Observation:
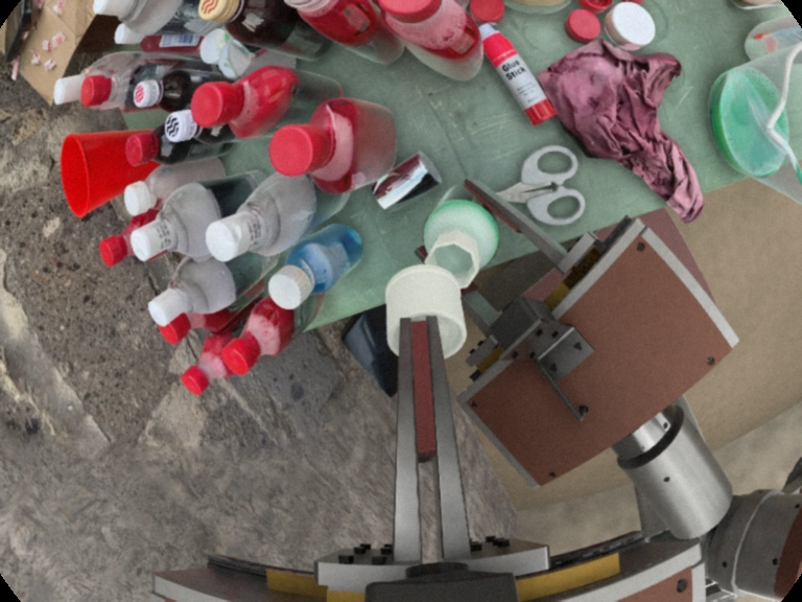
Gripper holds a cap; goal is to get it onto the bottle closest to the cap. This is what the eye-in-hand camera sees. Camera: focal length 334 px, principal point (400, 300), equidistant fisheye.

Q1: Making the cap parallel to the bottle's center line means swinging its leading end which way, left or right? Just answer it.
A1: right
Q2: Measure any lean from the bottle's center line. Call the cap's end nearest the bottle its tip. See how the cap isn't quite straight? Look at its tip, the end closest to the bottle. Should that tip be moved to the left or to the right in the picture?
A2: Right
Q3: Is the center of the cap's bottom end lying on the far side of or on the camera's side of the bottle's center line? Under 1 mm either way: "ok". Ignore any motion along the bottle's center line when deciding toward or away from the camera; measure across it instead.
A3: far side
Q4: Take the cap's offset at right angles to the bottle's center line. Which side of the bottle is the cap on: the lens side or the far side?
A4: the far side
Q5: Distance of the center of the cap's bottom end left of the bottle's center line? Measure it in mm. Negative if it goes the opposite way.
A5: 7.7
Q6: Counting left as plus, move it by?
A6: -7.7 mm
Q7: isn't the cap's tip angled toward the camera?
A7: yes
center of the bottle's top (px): (451, 266)
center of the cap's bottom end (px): (422, 292)
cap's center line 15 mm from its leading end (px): (425, 318)
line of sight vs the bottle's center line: 23.6 degrees
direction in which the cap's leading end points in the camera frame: [-0.02, -0.69, 0.73]
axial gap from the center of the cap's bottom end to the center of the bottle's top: 22.5 mm
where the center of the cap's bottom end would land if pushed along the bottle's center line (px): (432, 271)
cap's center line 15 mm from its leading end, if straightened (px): (414, 309)
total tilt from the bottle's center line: 21.2 degrees
